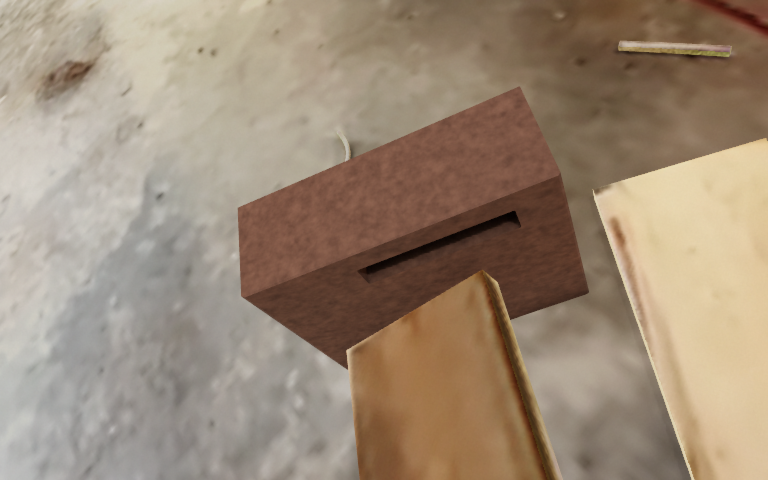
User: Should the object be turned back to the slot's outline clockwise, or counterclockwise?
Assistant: clockwise
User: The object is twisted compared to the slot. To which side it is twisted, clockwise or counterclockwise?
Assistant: Counterclockwise
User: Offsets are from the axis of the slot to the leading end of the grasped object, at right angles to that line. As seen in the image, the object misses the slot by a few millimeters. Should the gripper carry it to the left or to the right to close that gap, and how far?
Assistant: To the right, 10 mm
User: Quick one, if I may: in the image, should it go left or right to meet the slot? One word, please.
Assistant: right
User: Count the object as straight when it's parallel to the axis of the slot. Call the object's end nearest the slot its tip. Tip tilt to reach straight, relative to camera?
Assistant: 11° toward the camera.
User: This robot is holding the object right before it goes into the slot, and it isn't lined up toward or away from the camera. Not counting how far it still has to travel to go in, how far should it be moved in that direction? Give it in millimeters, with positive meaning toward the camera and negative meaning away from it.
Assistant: +2 mm
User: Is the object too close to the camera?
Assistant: No.
